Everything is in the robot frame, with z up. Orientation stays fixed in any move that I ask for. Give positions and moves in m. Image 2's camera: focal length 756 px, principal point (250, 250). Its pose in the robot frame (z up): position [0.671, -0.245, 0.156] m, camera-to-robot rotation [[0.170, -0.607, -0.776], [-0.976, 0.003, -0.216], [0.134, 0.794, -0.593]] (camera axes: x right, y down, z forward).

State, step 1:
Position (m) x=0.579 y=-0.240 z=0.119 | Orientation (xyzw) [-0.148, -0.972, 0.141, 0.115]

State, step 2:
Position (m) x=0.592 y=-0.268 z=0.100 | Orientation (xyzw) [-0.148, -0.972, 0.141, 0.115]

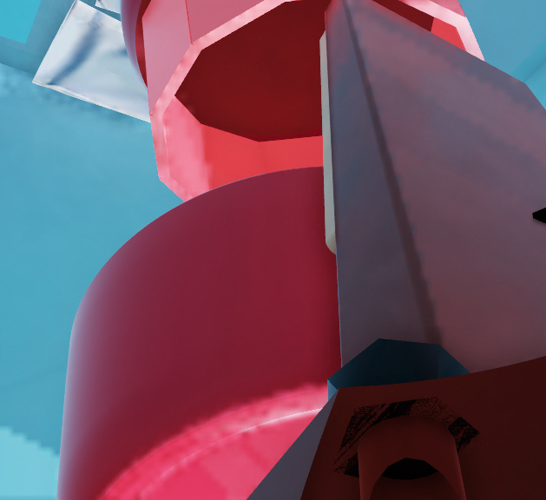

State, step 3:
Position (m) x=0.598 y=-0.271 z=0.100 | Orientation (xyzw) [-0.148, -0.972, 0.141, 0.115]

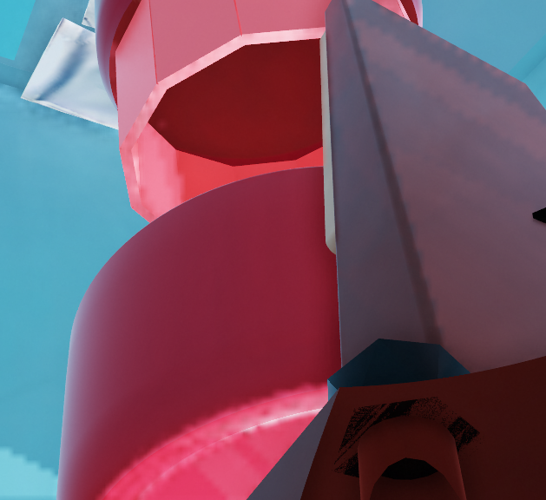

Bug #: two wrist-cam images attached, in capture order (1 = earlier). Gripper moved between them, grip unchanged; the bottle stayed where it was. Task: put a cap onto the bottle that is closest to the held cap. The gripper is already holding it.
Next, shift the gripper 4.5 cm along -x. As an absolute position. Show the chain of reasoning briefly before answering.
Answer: Now at x=0.598 y=-0.271 z=0.100
Move by x=-0.045 y=0.000 z=0.000
x: 0.598 - 0.045 = 0.553
y: -0.271 + 0.000 = -0.271
z: 0.100 + 0.000 = 0.100
Answer: x=0.553 y=-0.271 z=0.100

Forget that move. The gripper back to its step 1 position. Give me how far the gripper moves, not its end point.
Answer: x=-0.019 y=0.031 z=0.019
